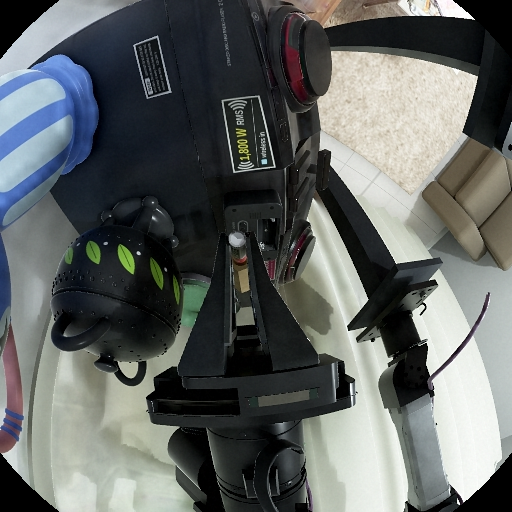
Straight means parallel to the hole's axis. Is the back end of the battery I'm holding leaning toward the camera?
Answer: Yes.
